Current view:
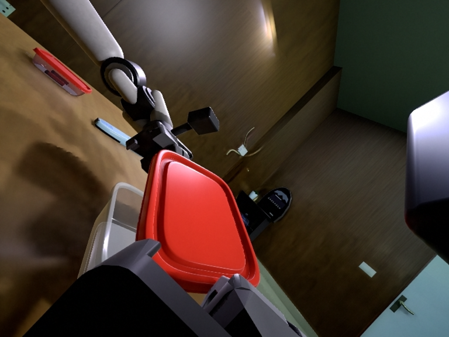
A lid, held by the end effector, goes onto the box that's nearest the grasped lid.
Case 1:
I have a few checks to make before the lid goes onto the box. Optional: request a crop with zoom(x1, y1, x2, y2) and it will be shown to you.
zoom(0, 57, 280, 337)
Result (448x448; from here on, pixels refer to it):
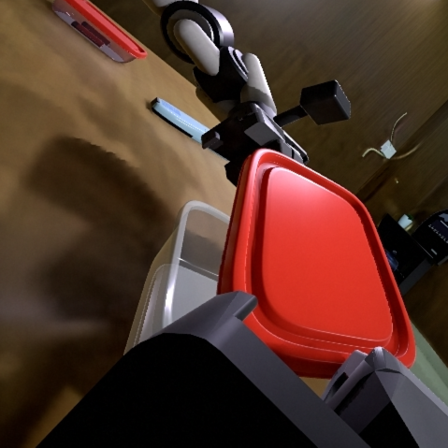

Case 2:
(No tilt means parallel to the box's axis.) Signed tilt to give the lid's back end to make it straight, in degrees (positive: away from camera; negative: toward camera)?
+20°

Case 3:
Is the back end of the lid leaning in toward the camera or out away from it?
toward

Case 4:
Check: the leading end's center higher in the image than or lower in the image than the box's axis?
lower

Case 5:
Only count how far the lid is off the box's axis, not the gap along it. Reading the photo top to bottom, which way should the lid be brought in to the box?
Toward the top

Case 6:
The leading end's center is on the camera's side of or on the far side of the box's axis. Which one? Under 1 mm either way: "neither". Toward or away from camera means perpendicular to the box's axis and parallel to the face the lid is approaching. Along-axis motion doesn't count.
camera's side

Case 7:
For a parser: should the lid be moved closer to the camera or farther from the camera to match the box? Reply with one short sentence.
It should be moved farther from the camera.

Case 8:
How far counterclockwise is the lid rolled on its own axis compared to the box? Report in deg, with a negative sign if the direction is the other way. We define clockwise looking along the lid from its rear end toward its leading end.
-1
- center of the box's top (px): x=256, y=285
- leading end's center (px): x=319, y=244
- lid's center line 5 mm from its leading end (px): x=324, y=240
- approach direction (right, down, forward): [-0.71, 0.70, -0.03]
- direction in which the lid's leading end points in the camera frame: [-0.65, 0.68, 0.32]
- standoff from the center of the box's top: 50.8 mm
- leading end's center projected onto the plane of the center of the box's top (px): x=264, y=299
